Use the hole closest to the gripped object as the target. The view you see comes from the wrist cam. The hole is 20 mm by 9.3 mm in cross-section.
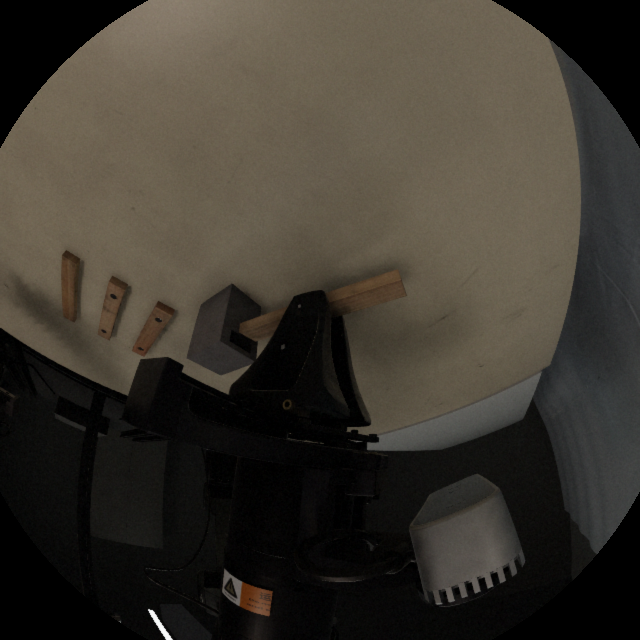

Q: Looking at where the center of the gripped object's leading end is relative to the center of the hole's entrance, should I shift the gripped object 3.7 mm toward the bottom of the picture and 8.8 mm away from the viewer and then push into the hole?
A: No. That move goes the wrong way. Tilt the gripped object's rear end 6 degrees toward the top of the picture, pivoting on its leading end. Roll it 7 degrees clockwise, as seen from its rear end. Move the gripped object 3.7 mm toward the bottom of the picture and 8.8 mm toward the viewer. Then guide it straight in.
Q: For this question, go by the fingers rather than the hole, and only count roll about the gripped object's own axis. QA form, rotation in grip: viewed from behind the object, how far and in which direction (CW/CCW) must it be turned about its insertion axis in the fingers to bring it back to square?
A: 6° CW
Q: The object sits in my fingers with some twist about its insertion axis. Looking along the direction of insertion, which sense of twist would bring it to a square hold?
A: Clockwise
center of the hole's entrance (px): (241, 341)
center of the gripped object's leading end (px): (247, 332)
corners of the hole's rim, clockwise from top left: (231, 329), (251, 342), (250, 353), (229, 340)
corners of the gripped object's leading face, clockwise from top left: (239, 323), (255, 332), (255, 341), (238, 332)
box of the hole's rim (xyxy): [229, 329, 251, 353]
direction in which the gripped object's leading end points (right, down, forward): [-0.89, 0.27, 0.36]
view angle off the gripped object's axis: 52 degrees
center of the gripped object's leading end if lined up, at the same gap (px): (242, 341)
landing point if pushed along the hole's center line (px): (246, 333)
